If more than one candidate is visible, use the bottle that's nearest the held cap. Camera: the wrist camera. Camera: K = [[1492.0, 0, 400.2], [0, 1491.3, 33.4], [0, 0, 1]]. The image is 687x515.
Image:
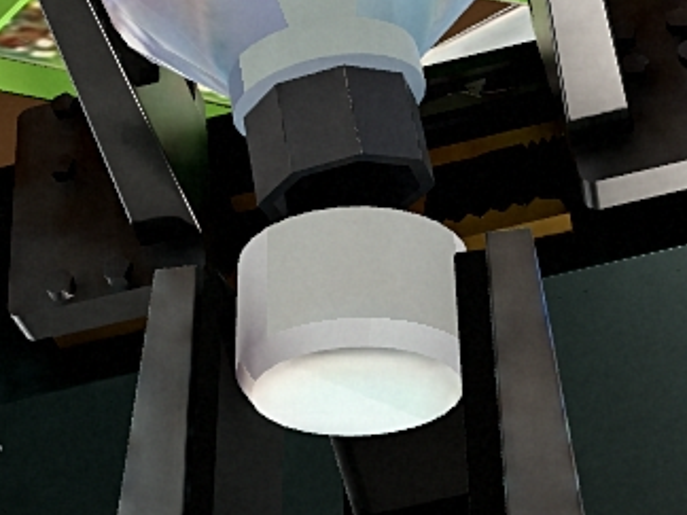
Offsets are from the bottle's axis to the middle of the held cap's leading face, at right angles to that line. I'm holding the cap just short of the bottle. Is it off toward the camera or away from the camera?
It's off away from the camera.
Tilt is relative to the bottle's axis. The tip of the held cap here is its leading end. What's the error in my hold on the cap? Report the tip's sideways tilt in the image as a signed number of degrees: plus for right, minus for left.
8°
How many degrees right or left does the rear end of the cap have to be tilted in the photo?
8° right.
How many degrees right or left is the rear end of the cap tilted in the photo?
8° left.
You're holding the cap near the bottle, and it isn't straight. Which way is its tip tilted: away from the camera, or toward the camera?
away
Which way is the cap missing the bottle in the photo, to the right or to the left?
It's missing it to the left.
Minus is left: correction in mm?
0.7 mm
